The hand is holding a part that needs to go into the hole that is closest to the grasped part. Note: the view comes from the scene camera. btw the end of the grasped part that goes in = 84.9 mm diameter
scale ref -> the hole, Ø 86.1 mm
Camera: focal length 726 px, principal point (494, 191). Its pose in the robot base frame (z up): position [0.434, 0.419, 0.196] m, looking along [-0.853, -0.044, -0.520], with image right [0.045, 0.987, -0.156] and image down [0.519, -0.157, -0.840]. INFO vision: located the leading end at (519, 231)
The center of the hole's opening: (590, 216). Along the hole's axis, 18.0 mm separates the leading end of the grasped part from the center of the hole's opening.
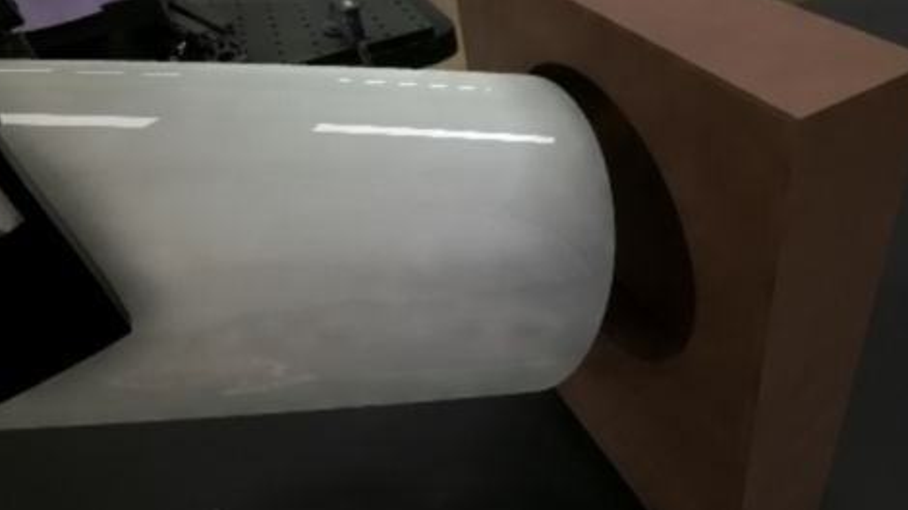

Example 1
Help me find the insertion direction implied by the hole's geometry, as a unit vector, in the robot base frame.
[-0.41, 0.91, 0.00]
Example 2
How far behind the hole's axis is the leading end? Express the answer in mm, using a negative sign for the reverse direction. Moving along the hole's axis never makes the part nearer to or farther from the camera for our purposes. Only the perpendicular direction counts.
7.3
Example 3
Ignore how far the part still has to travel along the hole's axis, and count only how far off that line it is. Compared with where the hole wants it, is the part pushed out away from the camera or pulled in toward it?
Pushed out
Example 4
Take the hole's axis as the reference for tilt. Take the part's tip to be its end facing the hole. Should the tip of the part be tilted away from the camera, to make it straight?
No
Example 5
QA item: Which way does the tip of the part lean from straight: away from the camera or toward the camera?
The tip leans 15° away from the camera.
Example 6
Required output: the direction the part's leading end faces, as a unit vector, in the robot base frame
[-0.38, 0.84, -0.40]
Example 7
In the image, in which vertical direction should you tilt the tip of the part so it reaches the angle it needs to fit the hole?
Up
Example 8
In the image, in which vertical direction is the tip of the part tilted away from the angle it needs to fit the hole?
Down
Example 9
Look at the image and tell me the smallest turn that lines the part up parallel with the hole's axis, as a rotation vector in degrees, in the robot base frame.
[21, 10, 0]
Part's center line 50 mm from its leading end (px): (341, 235)
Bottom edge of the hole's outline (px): (655, 363)
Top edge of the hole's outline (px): (527, 73)
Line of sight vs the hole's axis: 66 degrees
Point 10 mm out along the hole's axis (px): (558, 229)
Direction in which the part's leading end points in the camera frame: [0.87, 0.01, 0.49]
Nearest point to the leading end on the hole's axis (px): (533, 241)
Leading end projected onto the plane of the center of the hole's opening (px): (575, 207)
